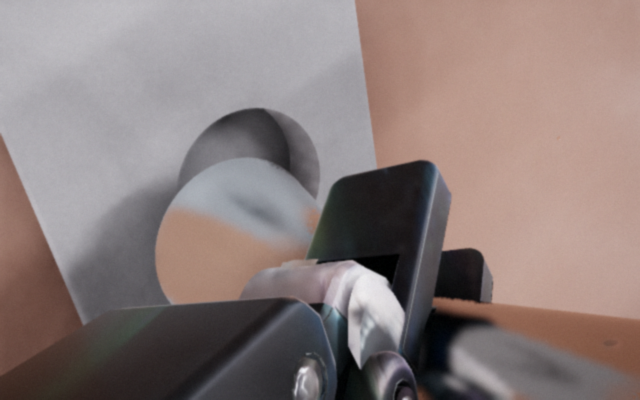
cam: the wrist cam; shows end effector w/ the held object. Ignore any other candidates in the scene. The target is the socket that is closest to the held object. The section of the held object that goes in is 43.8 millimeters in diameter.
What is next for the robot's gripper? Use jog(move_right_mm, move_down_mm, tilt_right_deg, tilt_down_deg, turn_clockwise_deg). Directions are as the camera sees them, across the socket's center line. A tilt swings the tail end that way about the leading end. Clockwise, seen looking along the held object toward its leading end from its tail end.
jog(14.5, -6.4, -3, 4, 0)
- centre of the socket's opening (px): [253, 186]
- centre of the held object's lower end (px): [240, 244]
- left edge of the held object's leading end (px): [155, 266]
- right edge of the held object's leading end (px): [313, 225]
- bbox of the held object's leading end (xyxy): [154, 157, 312, 327]
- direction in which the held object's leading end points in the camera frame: [-0.57, -0.21, 0.79]
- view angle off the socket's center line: 30°
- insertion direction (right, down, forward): [-0.53, -0.28, 0.80]
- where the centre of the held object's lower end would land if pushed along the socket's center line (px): [207, 216]
